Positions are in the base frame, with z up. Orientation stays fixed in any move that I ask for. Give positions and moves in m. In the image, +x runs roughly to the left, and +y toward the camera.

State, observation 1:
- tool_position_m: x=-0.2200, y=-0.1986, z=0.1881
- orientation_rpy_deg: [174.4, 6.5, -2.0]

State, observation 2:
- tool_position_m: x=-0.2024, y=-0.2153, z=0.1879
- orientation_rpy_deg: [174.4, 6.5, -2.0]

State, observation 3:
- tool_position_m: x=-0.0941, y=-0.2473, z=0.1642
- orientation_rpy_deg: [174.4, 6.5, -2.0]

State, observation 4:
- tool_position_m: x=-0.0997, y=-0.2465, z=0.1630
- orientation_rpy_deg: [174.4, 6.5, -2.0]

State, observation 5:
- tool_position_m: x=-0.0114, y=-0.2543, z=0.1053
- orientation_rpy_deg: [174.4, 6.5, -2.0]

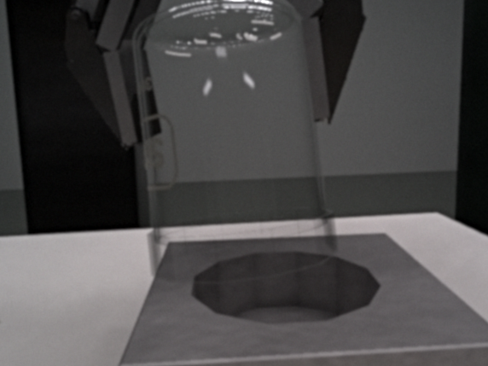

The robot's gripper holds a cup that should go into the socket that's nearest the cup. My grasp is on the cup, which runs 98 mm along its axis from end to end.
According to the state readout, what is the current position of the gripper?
x=-0.0114, y=-0.2543, z=0.1053
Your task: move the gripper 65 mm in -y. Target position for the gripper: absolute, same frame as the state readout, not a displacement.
x=-0.0114, y=-0.3193, z=0.1053
